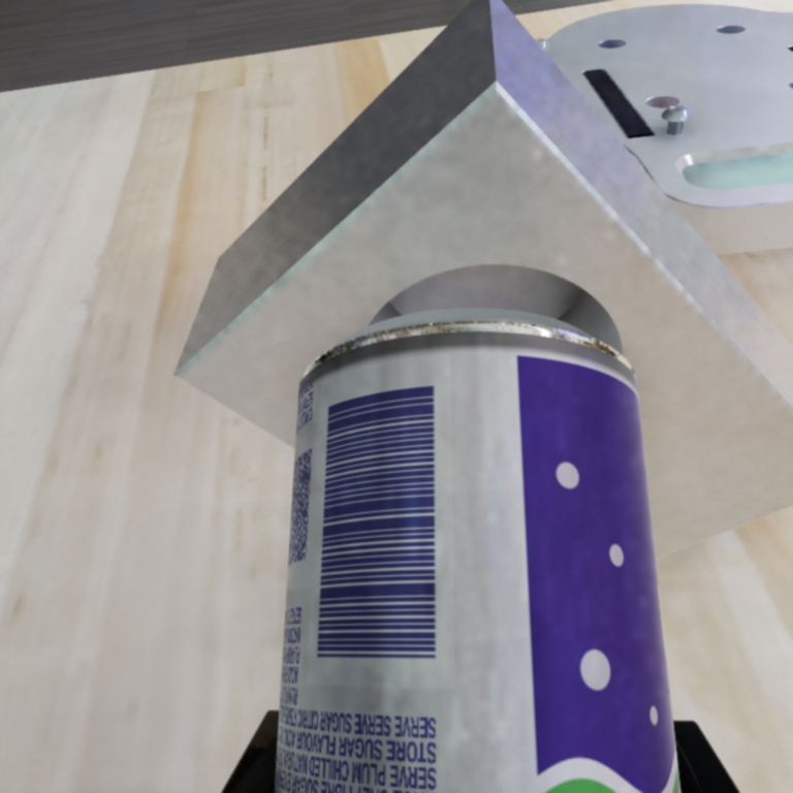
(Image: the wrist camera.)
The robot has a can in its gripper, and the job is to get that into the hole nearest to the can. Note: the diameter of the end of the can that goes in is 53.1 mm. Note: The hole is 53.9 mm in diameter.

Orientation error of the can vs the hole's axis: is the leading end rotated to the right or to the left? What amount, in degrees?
0°
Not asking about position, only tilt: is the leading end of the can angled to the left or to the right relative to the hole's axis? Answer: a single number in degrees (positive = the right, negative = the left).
0
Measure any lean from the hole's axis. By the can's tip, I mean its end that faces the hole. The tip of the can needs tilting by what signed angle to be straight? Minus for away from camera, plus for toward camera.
-24°
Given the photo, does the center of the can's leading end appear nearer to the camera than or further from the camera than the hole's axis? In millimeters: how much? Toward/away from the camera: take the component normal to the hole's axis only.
Nearer, 23.2 mm
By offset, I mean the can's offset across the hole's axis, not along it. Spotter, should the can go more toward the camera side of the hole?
No
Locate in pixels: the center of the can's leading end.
[464, 366]
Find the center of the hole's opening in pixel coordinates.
[487, 371]
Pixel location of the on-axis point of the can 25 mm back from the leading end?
[466, 519]
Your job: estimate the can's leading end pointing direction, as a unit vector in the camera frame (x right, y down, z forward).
[0.01, -0.94, 0.34]
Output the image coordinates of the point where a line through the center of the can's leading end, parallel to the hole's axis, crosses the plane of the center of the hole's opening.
[463, 282]
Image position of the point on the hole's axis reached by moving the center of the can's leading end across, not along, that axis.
[491, 456]
